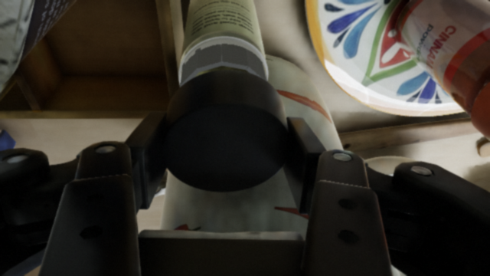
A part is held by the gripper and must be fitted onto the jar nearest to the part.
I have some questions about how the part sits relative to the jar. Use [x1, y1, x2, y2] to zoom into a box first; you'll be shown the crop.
[130, 0, 310, 180]
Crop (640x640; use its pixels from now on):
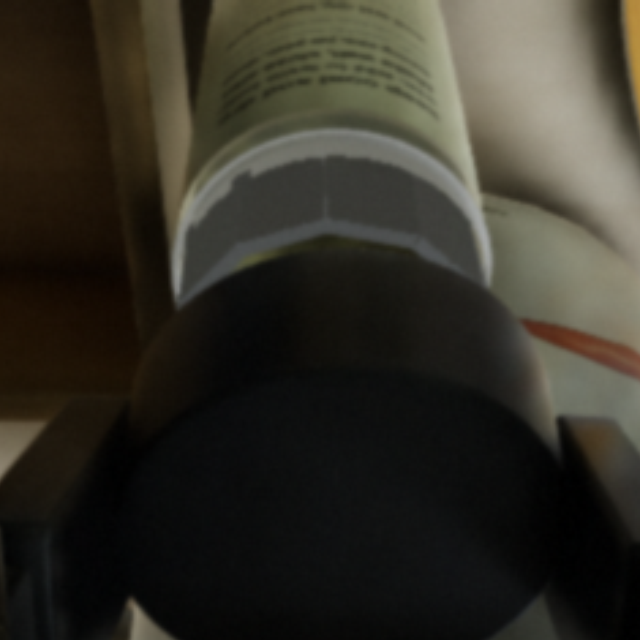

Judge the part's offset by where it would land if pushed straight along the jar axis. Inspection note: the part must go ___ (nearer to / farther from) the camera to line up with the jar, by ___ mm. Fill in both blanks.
Farther from, 4.3 mm

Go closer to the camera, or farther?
Farther.

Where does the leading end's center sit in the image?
[341, 427]

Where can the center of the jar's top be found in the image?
[338, 367]

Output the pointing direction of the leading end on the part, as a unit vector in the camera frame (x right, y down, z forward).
[-0.06, -0.70, 0.71]

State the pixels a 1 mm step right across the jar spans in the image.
7.6

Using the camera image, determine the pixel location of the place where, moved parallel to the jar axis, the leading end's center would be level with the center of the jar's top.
[339, 340]

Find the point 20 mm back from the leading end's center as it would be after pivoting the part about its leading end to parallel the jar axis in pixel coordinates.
[345, 552]

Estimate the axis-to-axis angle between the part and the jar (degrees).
0°
